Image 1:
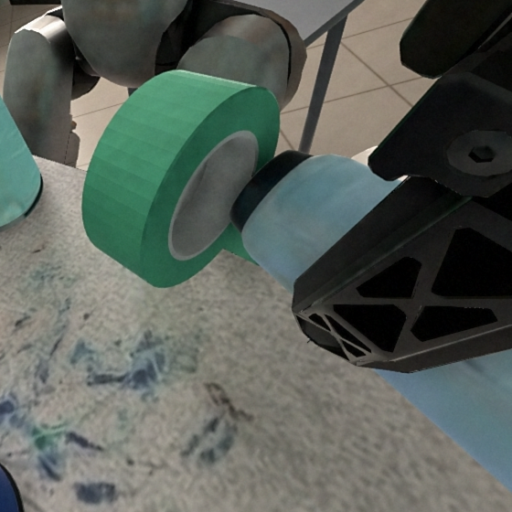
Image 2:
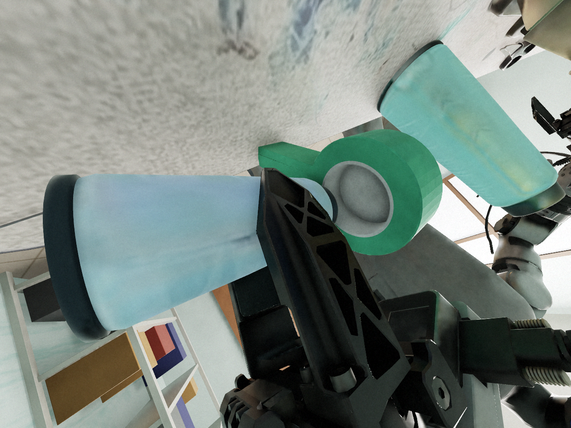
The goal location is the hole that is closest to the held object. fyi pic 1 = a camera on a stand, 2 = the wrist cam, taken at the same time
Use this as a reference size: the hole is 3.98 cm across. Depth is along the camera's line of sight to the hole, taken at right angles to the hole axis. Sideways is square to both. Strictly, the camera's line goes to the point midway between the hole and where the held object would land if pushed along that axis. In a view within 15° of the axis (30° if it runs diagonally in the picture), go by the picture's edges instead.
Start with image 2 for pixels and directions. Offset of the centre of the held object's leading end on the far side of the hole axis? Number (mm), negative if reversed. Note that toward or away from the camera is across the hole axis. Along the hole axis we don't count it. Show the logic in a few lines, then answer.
Image 2: leading end at (321, 208), hole at (352, 201)
Image 1: leading end at (259, 186), hole at (214, 200)
Let g be the gap along the axis, d the offset away from image 2's camera, and s the offset downward in image 2
s ≈ -5.0 mm
In image 2 it looks 17.9 mm out along the axis: 0.63 g + 0.77 d + 0.03 s = 17.9
In image 1 it looks 10.1 mm out along the axis: 0.92 g + 0.3 d - 0.26 s = 10.1
Solving: g = 2.6 mm, d = 21.3 mm
Answer: 21.3

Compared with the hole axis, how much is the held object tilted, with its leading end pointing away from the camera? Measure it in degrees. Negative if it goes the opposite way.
4

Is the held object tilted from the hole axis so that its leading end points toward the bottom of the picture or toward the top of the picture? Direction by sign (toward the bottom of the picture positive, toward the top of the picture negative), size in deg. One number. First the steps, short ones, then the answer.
Leading end at (321, 208)
50 mm back along its center line: (248, 223)
If it were straight, that would be at (253, 243)
The difference has a component of 20.5 px toward the top of the picture
At about 2.06 px/mm, that's 20.5 / 2.06 = 10.0 mm
Its back end leans asin(10.0 / 50) = 12° that way, so its leading end points toward the bottom of the picture
Answer: 12
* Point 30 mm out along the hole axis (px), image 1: (314, 245)
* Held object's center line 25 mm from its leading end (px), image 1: (328, 232)
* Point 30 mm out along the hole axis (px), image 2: (314, 222)
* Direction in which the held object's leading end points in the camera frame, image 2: [0.80, -0.16, 0.57]
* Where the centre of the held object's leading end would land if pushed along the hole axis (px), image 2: (324, 206)
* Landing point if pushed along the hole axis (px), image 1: (251, 183)

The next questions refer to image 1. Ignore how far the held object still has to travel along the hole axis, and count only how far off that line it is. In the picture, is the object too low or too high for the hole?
It's too high in the picture.

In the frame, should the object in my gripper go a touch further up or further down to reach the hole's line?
down
